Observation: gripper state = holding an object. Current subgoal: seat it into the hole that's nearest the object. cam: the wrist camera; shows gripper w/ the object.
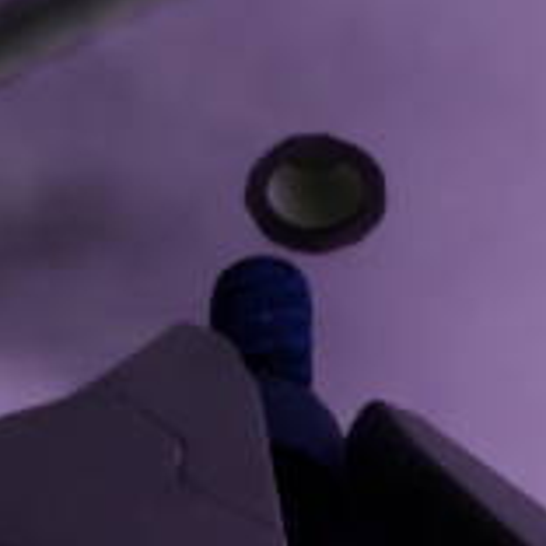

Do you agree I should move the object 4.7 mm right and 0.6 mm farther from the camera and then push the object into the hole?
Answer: No. Swing the object's back end 6° farther from the camera, pivoting on its leading end. Then make that move, and guide it straight in.
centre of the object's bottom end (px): x=261, y=298
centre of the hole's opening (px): x=316, y=195
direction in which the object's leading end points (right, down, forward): [-0.01, -0.45, 0.89]
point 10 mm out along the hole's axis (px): x=317, y=264

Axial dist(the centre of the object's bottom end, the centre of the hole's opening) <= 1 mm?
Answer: no
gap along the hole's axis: 15.3 mm
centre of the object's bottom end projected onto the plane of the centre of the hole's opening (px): x=263, y=189
